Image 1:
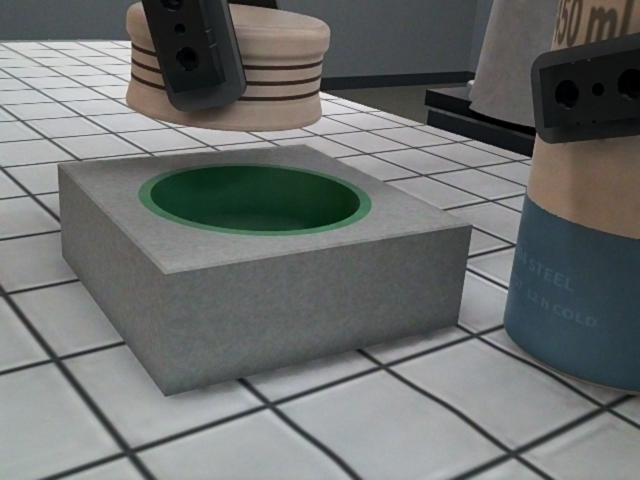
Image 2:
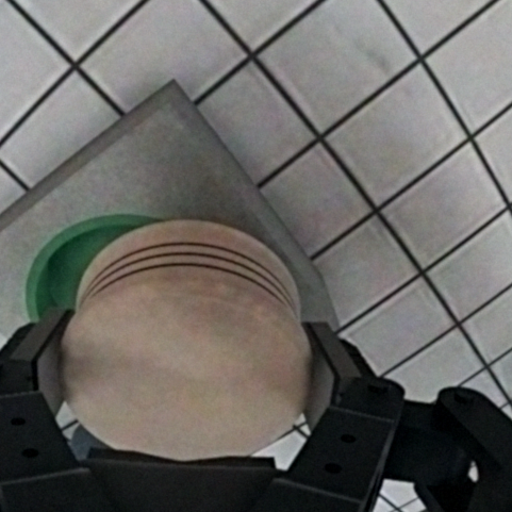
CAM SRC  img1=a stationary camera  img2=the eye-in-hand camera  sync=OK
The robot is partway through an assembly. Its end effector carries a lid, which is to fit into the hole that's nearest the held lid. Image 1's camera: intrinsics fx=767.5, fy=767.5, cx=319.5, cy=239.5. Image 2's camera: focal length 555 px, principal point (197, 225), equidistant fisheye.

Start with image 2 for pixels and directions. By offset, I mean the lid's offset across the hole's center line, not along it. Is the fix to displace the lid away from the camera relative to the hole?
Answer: Yes

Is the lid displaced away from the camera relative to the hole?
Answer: No

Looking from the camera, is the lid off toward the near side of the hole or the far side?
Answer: Near side

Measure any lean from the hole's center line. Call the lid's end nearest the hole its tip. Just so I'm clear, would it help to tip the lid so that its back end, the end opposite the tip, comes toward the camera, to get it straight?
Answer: Yes

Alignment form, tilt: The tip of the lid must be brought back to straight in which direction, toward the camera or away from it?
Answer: The tip must be brought back 2° away from the camera.

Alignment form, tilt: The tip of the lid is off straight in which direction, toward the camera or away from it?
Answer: The tip is off straight by 2° toward the camera.

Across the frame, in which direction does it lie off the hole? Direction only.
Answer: right

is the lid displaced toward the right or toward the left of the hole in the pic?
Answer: toward the right

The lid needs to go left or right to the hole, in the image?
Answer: Left
